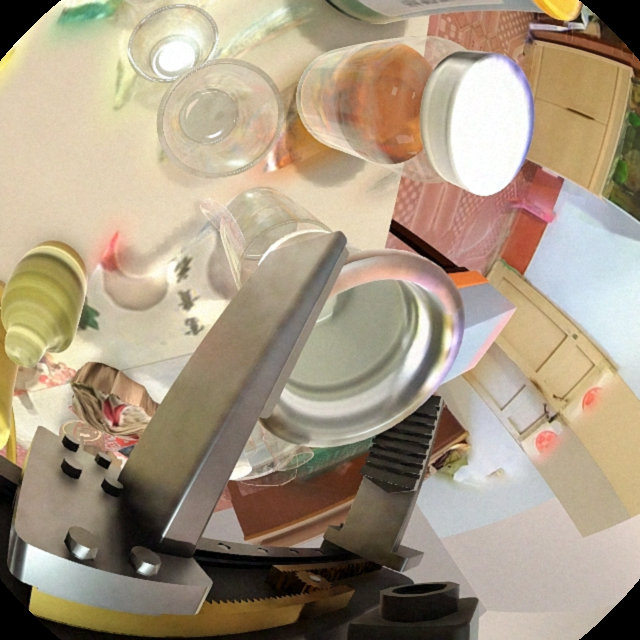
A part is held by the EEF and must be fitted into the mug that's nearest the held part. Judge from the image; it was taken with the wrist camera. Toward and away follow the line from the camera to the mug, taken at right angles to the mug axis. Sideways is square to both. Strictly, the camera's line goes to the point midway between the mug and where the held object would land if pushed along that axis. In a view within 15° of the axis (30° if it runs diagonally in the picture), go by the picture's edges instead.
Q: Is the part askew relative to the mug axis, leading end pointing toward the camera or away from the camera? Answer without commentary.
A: away
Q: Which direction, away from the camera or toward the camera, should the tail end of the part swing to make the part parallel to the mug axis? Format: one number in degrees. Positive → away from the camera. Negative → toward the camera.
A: 14
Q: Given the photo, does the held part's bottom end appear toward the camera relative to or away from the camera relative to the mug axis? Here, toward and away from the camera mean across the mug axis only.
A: toward
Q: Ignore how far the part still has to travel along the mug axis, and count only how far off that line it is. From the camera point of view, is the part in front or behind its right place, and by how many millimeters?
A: In front, 19 mm
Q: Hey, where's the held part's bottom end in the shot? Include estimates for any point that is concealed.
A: (307, 280)
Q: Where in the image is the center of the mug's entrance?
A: (292, 271)
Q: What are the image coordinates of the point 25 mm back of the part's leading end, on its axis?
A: (322, 303)
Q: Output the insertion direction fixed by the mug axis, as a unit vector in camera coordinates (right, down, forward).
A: [-0.43, -0.64, 0.64]
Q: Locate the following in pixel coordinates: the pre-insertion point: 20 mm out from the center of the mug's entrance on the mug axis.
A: (304, 289)
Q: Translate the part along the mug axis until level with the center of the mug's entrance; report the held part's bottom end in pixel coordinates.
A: (283, 248)
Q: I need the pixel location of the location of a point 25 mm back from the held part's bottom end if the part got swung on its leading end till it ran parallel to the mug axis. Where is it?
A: (329, 311)
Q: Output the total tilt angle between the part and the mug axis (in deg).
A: 14°
